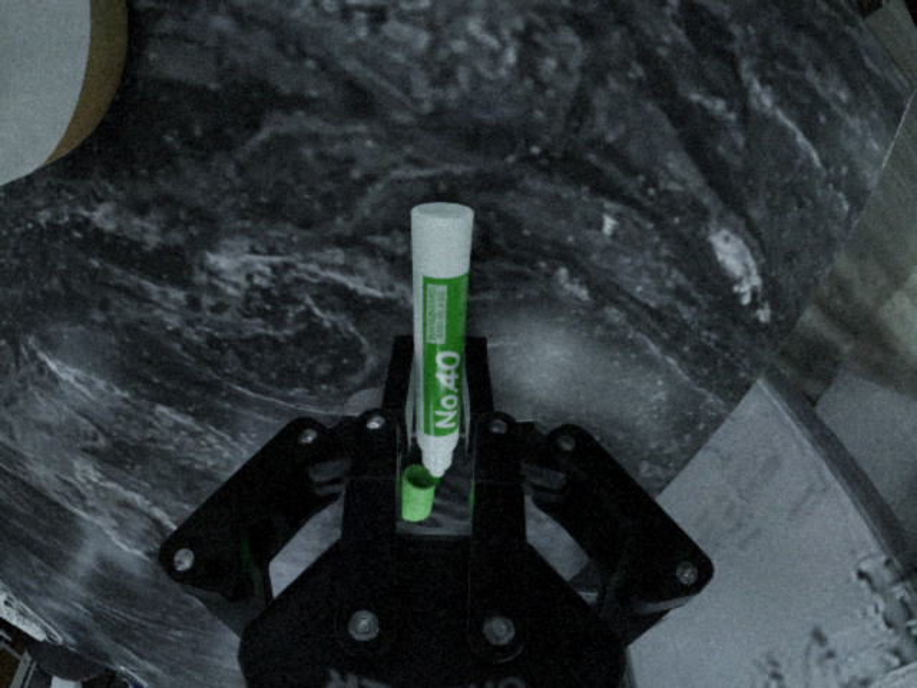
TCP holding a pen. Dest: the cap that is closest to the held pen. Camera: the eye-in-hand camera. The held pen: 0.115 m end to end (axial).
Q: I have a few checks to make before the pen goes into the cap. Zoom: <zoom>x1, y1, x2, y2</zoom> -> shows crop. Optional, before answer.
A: <zoom>340, 410, 490, 560</zoom>
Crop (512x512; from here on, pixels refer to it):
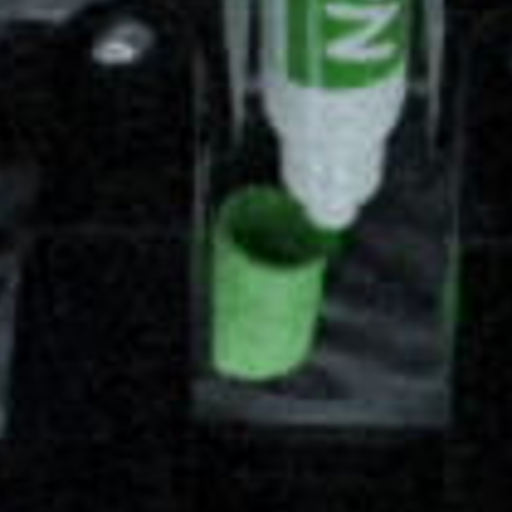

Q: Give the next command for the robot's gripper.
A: Swing the pen's rear end 11° to the right and 3° further from the camera, pivoting on its leading end. Shift the pen 7.5 mm to the left and 7.1 mm further from the camera. Then push it straight in.

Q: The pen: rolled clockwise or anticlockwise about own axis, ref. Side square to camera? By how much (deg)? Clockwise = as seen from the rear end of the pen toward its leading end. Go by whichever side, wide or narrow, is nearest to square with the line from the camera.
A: Hard to tell from this view: somewhere between 8° clockwise and 21° anticlockwise. A closer look or another angle would help.
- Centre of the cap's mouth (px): (274,227)
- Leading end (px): (330,241)
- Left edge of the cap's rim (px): (228,213)
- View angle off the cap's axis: 42°
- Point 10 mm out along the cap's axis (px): (288,178)
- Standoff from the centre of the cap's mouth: 8.3 mm
